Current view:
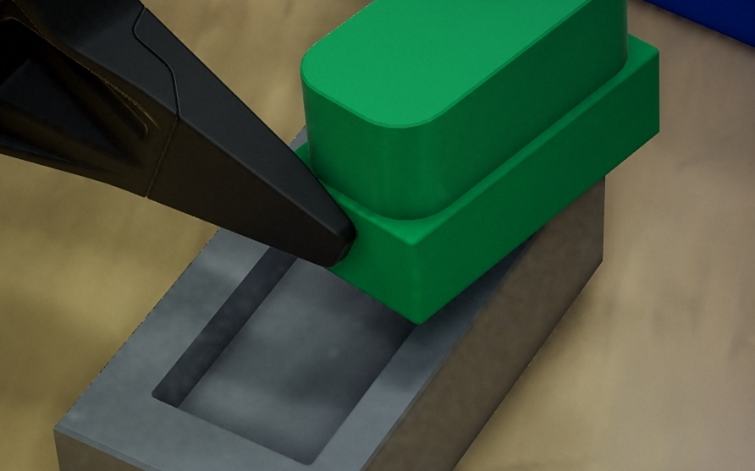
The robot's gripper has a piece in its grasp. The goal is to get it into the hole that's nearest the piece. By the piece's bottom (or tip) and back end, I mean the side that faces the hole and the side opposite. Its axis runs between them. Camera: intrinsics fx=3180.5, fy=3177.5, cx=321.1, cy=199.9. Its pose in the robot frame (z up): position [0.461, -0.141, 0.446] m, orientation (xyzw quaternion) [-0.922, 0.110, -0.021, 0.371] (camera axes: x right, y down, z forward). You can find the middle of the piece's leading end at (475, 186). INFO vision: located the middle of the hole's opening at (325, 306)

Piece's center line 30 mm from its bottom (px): (467, 54)
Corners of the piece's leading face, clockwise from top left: (284, 244), (527, 58), (662, 130), (419, 326)
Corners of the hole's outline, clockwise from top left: (340, 160), (494, 221), (309, 467), (148, 395)
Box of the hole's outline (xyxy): [148, 160, 494, 467]
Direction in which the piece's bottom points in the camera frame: [0.08, 0.73, 0.68]
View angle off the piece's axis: 47 degrees
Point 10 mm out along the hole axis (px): (323, 268)

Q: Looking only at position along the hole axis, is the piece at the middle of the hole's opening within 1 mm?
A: No
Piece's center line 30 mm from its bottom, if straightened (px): (474, 62)
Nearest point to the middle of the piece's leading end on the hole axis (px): (321, 248)
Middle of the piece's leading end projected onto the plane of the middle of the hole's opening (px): (476, 245)

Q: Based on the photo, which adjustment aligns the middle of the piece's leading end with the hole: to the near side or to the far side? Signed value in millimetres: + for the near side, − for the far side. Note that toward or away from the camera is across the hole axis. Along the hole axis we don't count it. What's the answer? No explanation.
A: 13.1

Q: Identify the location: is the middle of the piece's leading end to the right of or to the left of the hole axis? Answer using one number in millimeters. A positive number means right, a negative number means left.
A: 26.9

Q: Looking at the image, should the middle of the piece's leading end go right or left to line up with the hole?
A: Left

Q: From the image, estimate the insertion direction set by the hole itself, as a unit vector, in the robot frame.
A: [0.00, 0.00, -1.00]

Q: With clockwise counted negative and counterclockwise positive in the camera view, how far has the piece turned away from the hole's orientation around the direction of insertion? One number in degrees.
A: -13°

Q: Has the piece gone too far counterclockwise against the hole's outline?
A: No

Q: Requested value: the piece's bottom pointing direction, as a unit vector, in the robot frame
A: [0.02, -0.07, -1.00]

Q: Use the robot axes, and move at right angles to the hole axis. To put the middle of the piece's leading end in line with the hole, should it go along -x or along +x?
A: -x

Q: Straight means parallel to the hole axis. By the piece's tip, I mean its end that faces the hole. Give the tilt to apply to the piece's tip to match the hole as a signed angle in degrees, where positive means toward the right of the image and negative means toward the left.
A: -2°

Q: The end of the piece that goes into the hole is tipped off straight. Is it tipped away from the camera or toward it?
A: toward

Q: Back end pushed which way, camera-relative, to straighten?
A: Toward the camera.
